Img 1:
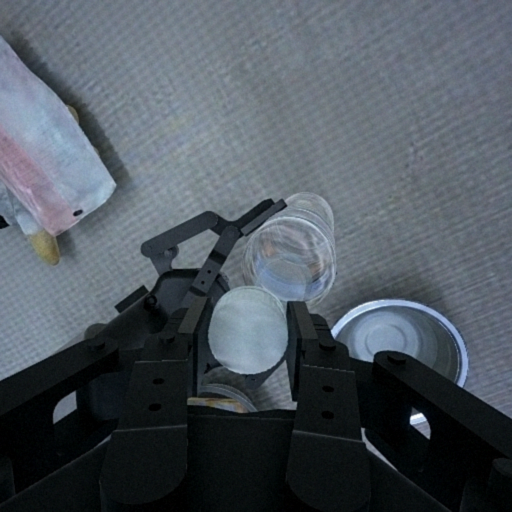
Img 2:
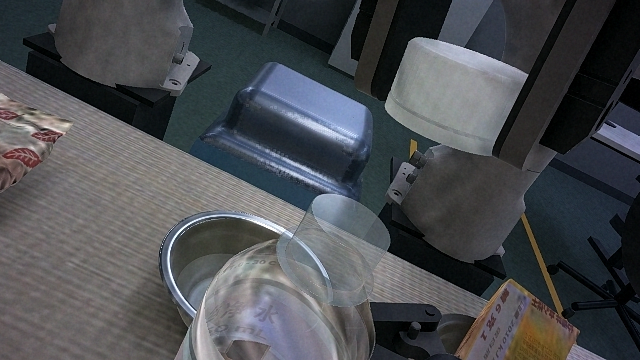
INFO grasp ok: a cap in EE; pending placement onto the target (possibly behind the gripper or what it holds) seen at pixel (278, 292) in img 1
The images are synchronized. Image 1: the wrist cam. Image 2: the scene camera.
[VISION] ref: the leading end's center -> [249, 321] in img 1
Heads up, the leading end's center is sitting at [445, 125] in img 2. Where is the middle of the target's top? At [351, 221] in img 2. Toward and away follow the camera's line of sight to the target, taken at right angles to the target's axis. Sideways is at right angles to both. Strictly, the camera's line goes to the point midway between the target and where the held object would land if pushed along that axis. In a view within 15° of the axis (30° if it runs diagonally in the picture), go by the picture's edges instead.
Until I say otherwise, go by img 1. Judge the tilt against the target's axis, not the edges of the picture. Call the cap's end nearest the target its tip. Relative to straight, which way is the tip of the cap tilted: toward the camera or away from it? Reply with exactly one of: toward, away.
away
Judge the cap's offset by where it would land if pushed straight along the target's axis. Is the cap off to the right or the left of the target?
It's off to the left.
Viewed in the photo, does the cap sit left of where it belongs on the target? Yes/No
Yes
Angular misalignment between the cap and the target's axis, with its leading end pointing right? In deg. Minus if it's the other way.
-7
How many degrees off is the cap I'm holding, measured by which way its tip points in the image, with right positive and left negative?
-7°
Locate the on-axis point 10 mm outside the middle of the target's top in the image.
[276, 299]
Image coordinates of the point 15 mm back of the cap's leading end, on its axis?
[247, 337]
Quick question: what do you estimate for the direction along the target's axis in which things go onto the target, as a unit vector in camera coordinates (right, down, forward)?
[0.18, -0.26, 0.95]
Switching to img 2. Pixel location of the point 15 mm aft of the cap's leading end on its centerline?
[472, 64]
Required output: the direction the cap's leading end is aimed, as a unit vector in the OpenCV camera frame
[-0.28, 0.85, 0.44]
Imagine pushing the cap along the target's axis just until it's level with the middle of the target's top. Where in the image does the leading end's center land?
[370, 240]
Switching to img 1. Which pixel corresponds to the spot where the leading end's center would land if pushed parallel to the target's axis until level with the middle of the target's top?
[263, 290]
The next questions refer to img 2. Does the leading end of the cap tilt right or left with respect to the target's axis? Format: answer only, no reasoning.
right
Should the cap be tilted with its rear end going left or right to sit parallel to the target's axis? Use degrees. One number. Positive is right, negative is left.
9
